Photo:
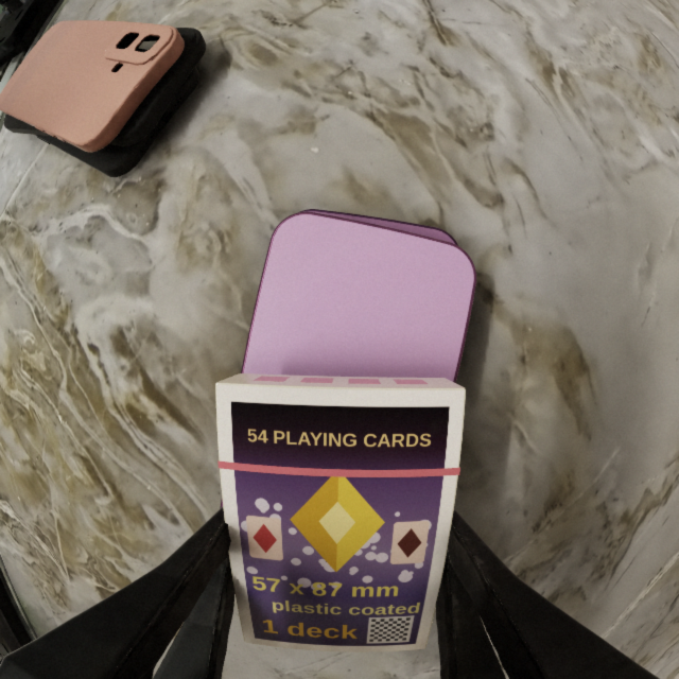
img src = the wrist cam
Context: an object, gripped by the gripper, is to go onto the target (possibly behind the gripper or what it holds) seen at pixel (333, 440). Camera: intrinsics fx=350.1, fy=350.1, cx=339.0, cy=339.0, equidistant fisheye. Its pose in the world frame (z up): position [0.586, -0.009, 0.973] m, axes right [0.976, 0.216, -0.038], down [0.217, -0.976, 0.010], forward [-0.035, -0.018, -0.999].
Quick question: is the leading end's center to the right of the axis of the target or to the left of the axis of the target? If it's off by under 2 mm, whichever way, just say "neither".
Right

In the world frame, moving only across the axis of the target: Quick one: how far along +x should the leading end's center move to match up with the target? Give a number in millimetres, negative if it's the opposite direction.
-7

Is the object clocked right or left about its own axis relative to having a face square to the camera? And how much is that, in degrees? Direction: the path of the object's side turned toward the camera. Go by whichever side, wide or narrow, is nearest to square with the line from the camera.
2.0° left

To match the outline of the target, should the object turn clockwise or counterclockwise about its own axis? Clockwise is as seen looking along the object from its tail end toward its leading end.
Clockwise

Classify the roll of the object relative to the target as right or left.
Left

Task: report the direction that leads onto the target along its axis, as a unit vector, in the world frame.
[0.00, 0.00, -1.00]

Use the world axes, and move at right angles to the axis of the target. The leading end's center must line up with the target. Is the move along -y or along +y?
+y

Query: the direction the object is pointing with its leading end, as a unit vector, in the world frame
[-0.01, 0.01, -1.00]

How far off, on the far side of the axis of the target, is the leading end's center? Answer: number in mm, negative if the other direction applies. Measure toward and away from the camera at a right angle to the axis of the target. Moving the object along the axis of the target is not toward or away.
21

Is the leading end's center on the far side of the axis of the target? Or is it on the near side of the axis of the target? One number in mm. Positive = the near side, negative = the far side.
-21

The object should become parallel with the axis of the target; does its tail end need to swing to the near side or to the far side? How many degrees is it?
0.6° to the near side
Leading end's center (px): (338, 517)
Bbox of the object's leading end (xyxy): [238, 372, 445, 612]
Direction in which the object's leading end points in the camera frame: [0.03, -0.02, 1.00]
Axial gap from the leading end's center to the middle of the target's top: 13 mm
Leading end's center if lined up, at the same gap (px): (331, 453)
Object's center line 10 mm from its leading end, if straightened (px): (337, 533)
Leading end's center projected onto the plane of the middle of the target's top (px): (340, 499)
